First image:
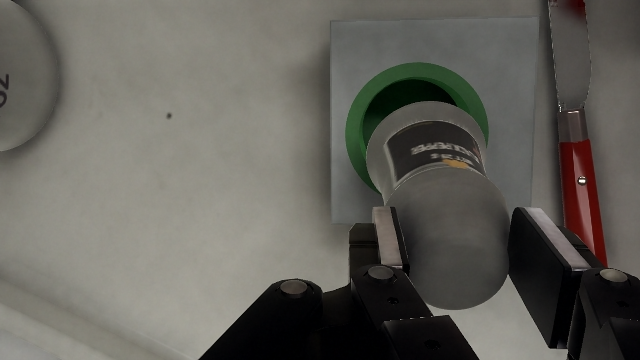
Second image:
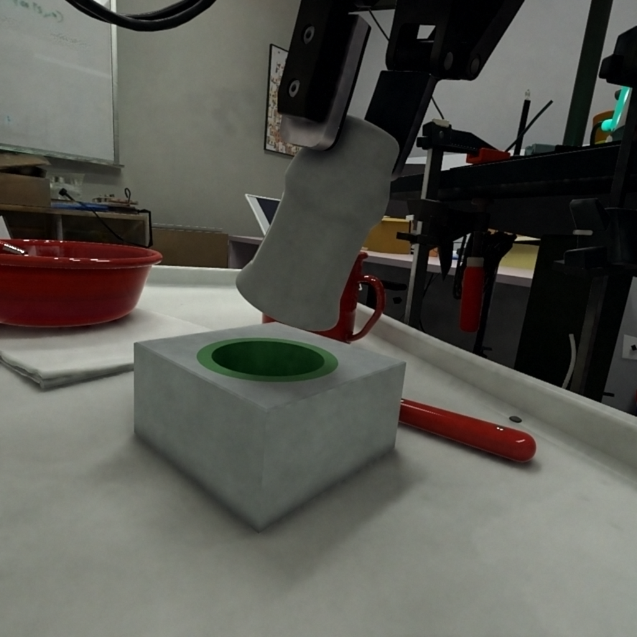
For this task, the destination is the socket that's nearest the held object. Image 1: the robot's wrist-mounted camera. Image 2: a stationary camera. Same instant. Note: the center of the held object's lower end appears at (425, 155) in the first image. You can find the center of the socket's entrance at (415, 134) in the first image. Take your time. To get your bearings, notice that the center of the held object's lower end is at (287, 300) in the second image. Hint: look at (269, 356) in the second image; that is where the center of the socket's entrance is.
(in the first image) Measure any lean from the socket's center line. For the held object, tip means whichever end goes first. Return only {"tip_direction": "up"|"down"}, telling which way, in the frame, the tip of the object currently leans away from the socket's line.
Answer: {"tip_direction": "up"}
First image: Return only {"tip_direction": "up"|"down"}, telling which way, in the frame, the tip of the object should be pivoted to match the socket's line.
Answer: {"tip_direction": "down"}
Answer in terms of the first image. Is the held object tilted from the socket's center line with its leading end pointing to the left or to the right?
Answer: Left
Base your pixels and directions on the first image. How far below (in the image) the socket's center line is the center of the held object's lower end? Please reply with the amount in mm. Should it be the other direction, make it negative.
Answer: 6
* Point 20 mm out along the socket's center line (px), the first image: (418, 137)
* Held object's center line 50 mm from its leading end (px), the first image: (446, 232)
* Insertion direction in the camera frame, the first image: [0.11, -0.14, 0.98]
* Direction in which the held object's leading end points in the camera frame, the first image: [0.03, -0.50, 0.86]
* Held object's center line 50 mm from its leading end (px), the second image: (340, 183)
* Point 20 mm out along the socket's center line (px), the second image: (272, 310)
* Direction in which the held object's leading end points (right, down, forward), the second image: [-0.41, 0.83, 0.38]
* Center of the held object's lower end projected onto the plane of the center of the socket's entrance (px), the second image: (282, 359)
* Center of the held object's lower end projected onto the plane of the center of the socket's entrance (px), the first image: (421, 149)
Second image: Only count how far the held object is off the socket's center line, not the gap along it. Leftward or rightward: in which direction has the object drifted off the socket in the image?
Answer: Rightward
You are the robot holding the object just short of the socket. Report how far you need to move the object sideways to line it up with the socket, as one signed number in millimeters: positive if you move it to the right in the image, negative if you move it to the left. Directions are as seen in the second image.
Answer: -6 mm
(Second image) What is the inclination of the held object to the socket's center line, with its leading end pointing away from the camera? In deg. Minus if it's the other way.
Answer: 13.4
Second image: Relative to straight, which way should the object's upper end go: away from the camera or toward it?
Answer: Its upper end should go away from the camera.
